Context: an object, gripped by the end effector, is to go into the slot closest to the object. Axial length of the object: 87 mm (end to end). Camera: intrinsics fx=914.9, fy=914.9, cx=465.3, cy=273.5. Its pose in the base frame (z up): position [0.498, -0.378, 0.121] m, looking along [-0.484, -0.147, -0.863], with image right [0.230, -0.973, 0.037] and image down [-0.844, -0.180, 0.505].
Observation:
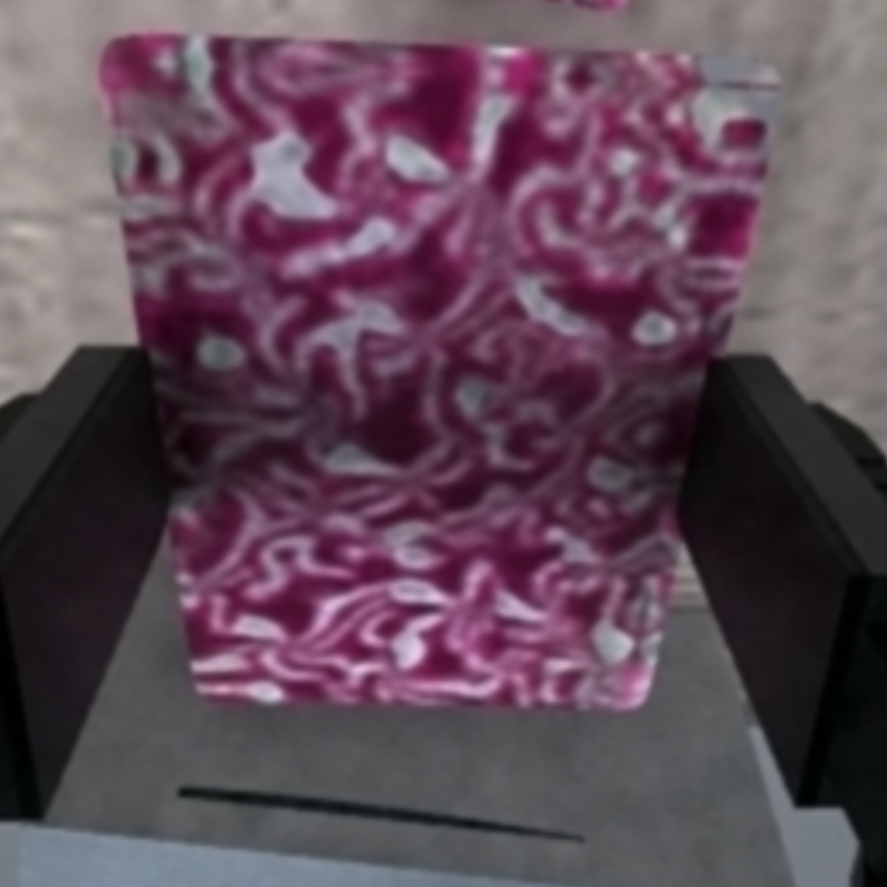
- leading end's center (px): (422, 704)
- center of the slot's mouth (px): (387, 812)
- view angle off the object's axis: 35°
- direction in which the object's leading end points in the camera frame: [-0.05, 0.87, 0.50]
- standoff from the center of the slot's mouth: 24.9 mm
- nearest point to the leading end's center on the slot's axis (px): (423, 706)
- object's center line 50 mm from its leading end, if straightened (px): (521, 411)
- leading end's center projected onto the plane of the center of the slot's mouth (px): (387, 811)
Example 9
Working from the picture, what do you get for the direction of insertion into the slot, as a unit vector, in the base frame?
[-1.00, 0.00, 0.00]
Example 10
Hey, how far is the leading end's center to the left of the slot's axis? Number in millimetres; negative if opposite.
+0.1
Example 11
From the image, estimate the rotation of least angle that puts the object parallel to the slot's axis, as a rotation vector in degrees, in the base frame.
[0, 0, -11]
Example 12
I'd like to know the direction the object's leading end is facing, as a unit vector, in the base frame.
[-0.98, -0.18, 0.01]
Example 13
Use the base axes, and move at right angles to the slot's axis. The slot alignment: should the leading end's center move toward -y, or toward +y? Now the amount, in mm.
-y, 0.1 mm
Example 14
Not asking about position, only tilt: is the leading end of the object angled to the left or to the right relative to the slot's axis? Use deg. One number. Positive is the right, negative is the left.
+10
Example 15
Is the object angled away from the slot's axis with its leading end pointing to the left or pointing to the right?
right
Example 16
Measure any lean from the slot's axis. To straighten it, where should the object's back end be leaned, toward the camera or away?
It should be leaned away from the camera.
